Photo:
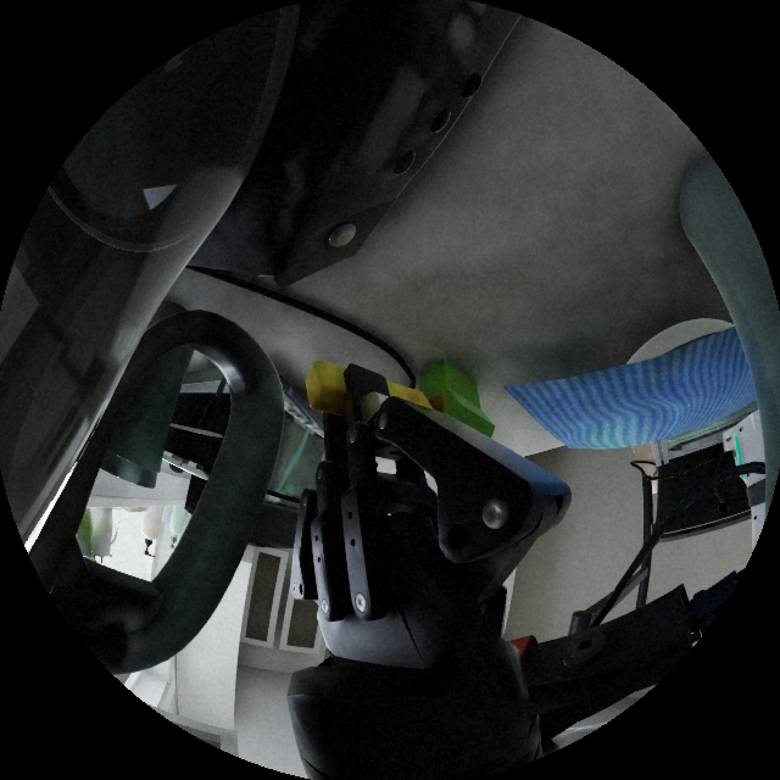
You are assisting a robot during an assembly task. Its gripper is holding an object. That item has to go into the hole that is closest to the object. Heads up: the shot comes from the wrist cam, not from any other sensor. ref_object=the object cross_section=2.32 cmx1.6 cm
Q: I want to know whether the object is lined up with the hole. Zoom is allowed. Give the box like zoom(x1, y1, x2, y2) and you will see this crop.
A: zoom(280, 300, 470, 490)
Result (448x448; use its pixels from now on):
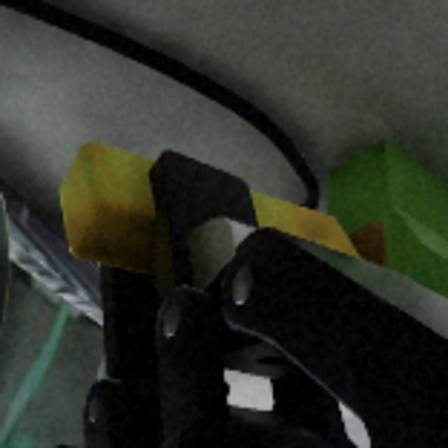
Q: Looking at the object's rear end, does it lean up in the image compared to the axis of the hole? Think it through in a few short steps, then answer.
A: Leading end at (337, 263)
50 mm back along its center line: (175, 222)
If it were straight, that would be at (182, 180)
The difference has a component of 39.4 px down in the image
At about 4.53 px/mm, that's 39.4 / 4.53 = 8.7 mm
Its rear end leans asin(8.7 / 50) = 10° that way, so its leading end points up in the image
So: no
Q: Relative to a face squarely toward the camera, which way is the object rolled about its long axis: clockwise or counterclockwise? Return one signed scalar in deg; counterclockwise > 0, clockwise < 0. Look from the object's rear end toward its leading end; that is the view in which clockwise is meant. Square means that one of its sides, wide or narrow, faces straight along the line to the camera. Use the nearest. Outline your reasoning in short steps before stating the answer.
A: Across its leading end, its midline runs from (321, 283) to (354, 243)
Square to the camera, that would run from (330, 291) to (344, 236)
So it's rolled about 35° clockwise
So: -35
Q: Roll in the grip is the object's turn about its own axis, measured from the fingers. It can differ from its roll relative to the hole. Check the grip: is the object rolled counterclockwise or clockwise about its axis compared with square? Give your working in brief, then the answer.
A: Across its leading end, its midline runs from (321, 283) to (354, 243)
Square in the fingers, that would run from (319, 280) to (355, 246)
So it's rolled about 8° counterclockwise
So: counterclockwise
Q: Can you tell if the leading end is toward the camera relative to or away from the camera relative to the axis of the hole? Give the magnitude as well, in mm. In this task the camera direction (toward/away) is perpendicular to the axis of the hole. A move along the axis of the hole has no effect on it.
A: toward, 1.5 mm
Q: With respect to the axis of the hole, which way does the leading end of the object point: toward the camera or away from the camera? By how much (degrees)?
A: away, 6 degrees
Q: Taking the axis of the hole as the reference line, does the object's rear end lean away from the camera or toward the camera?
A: toward
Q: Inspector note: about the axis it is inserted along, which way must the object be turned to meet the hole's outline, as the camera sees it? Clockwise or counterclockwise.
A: clockwise
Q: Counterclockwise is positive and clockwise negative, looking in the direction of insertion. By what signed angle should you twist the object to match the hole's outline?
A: -25°
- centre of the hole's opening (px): (357, 274)
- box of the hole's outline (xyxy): [332, 223, 383, 326]
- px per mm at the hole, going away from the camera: 2.4
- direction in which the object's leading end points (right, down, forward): [0.78, 0.23, 0.59]
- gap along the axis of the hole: 9.3 mm
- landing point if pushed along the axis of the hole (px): (360, 276)
